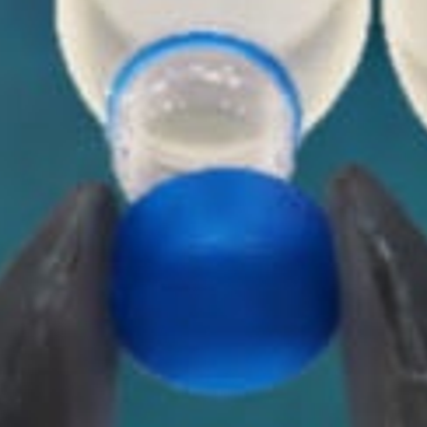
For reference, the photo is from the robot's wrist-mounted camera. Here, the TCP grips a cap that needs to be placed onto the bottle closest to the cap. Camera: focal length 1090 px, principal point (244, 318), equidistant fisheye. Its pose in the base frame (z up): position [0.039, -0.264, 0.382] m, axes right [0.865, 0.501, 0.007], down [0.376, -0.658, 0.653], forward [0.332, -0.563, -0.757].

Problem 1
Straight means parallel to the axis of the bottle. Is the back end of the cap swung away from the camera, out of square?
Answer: Yes

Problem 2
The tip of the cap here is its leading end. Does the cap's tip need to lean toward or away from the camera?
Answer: It needs to lean away from the camera.

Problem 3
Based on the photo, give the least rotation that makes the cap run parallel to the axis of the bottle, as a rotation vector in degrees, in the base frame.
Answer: [-2, -4, 0]

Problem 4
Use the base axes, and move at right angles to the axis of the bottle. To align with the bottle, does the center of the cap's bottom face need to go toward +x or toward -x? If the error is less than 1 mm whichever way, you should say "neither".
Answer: -x

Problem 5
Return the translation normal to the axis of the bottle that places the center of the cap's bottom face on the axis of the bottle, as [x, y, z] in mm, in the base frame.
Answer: [-4.2, 0.5, 0.0]

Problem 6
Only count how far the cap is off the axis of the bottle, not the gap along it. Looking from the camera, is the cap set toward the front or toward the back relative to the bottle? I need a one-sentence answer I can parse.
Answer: It is set toward the back.

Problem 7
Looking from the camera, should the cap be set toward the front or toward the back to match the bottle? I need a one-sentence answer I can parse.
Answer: It should be set toward the front.

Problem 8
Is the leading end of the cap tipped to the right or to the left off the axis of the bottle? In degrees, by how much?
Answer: Left, 2°

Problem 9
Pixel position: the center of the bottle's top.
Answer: (201, 168)

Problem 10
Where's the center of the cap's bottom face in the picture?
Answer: (224, 256)

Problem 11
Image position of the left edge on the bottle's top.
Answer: (117, 166)

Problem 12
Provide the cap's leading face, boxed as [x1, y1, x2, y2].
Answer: [111, 166, 335, 335]

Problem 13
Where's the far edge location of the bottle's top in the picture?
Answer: (200, 236)

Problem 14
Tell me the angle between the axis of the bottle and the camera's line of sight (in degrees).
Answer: 33°

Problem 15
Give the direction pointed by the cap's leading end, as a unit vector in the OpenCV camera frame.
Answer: [-0.04, -0.70, 0.71]

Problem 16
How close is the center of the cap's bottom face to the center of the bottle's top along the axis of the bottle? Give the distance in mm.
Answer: 18 mm

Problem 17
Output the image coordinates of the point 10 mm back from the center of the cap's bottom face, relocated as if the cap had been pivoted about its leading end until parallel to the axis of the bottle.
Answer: (223, 304)

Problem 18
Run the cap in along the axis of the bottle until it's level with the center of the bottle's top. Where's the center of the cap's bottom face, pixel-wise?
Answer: (225, 182)

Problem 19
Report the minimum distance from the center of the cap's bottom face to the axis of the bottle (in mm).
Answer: 4 mm
